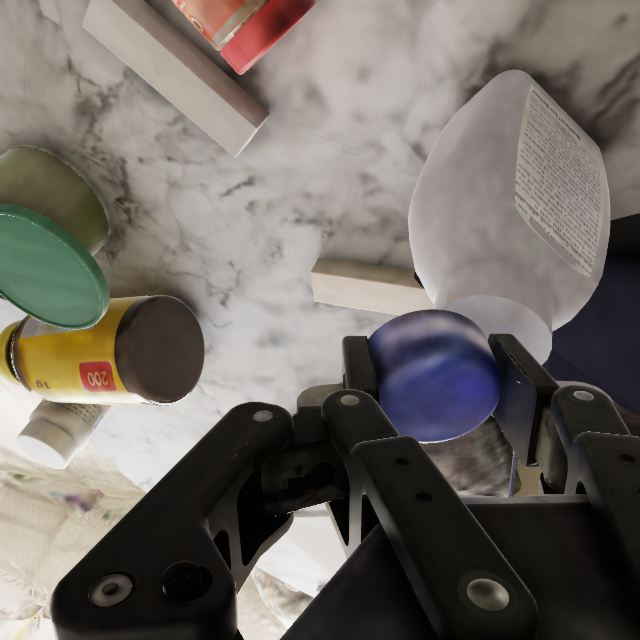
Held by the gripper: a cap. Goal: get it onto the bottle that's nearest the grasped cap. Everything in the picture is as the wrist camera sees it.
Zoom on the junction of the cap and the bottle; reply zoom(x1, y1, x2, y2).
zoom(270, 150, 640, 520)
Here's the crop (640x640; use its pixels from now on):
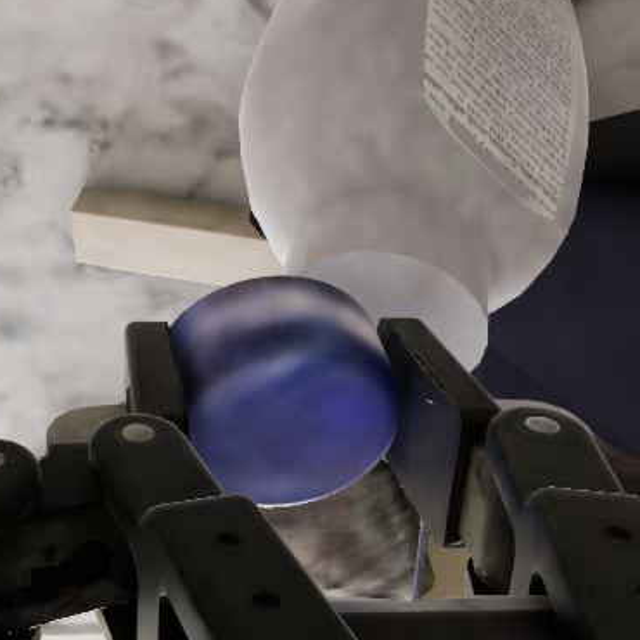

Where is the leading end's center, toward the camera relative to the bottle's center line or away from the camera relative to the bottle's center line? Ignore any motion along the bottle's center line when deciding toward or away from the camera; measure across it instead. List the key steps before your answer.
Leading end at [264, 364], bottle at [375, 330]
Gap along the axis ≈ 11.3 mm
Pushed straight on, it lands at [277, 319]
Its miss has a component of 10.1 px away from the camera
Scale that way ≈ 4.01 px/mm
Offset = 10.1 / 4.01 = 2.5 mm
So: away

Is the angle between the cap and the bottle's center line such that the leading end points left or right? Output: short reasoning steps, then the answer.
Leading end at [264, 364]
10 mm back along its center line: [274, 405]
If it were straight, that would be at [252, 407]
The difference has a component of 20.5 px right
At about 6.19 px/mm, that's 20.5 / 6.19 = 3.3 mm
Its back end leans asin(3.3 / 10) = 19° that way, so its leading end points left
So: left

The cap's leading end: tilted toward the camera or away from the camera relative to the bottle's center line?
away

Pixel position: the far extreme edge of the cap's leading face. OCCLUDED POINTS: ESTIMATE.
[254, 442]

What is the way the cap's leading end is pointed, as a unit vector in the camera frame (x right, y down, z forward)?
[-0.01, -0.62, 0.79]

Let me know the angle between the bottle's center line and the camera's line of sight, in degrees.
45
